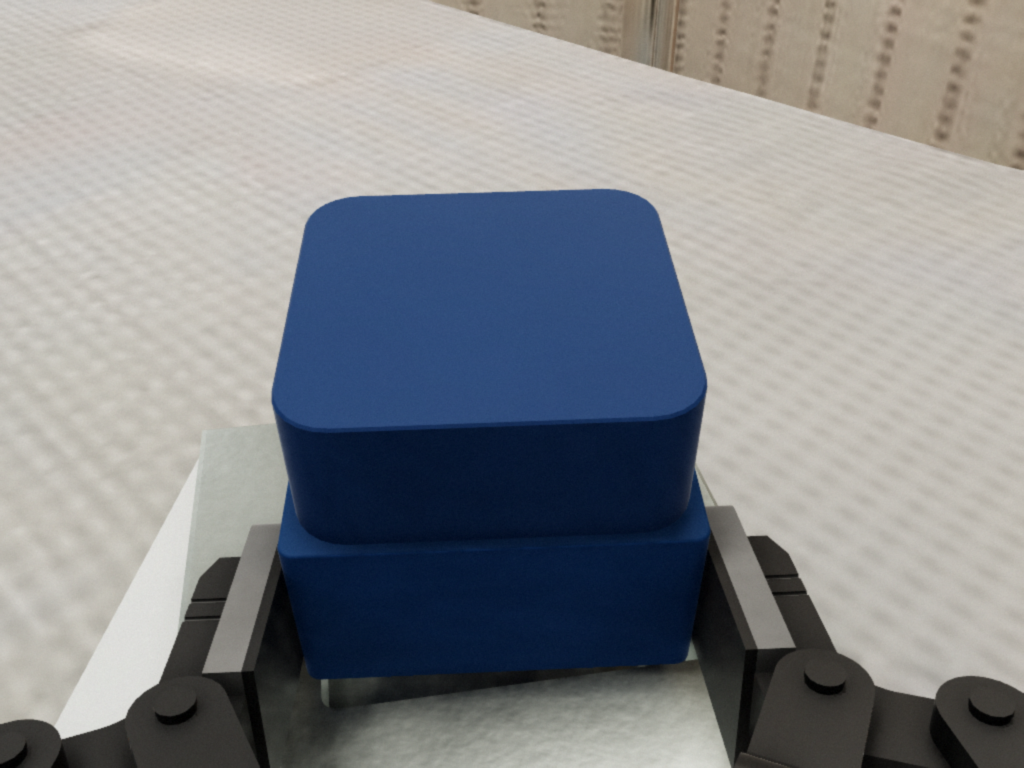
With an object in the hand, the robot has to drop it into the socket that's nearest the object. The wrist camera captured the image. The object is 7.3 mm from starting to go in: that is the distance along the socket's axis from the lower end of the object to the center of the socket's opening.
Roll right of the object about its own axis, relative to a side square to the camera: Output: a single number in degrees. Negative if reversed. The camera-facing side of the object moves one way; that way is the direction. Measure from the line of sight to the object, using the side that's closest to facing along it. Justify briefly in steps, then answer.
Across its lower end, its midline runs from x=323, y=531 to x=660, y=518
Square to the camera, that would run from x=323, y=530 to x=660, y=519
So it's rolled about 1° right
Answer: 1
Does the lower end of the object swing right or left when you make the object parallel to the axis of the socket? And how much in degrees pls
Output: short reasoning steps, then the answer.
Lower end at x=492, y=525
50 mm back along its center line: x=486, y=313
If it were straight, that would be at x=492, y=294
The difference has a component of 5.6 px left
At about 6.3 px/mm, that's 5.6 / 6.3 = 0.9 mm
Its top leans asin(0.9 / 50) = 1° that way, so its lower end points right
Answer: Left, 1°
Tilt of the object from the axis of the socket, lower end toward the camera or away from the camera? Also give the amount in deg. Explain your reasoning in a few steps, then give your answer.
Lower end at x=492, y=525
50 mm back along its center line: x=486, y=313
If it were straight, that would be at x=492, y=294
The difference has a component of 17.4 px toward the camera
At about 3.16 px/mm, that's 17.4 / 3.16 = 5.5 mm
Its top leans asin(5.5 / 50) = 6° that way, so its lower end points away from the camera
Answer: Away, 6°
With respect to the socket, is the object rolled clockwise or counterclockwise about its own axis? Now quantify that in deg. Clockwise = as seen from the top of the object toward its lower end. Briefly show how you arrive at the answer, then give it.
Across its lower end, its midline runs from x=323, y=531 to x=660, y=518
Matched to the socket, that would run from x=322, y=548 to x=655, y=502
So it's rolled about 7° clockwise
Answer: Clockwise, 7°
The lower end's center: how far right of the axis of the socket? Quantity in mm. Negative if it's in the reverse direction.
-0.3
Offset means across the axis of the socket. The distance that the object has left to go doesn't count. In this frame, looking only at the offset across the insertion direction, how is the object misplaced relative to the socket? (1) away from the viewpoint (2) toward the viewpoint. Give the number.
2
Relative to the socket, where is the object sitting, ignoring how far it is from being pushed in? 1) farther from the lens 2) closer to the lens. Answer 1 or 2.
2
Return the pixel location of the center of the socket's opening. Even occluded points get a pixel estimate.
x=494, y=543
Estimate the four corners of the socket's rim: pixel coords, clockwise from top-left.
x=314, y=453, x=618, y=422, x=720, y=655, x=321, y=711
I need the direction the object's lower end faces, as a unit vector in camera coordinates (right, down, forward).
[0.01, 0.76, 0.66]
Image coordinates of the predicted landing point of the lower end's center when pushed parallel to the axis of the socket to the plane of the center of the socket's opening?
x=493, y=553
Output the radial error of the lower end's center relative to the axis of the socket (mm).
2.8 mm
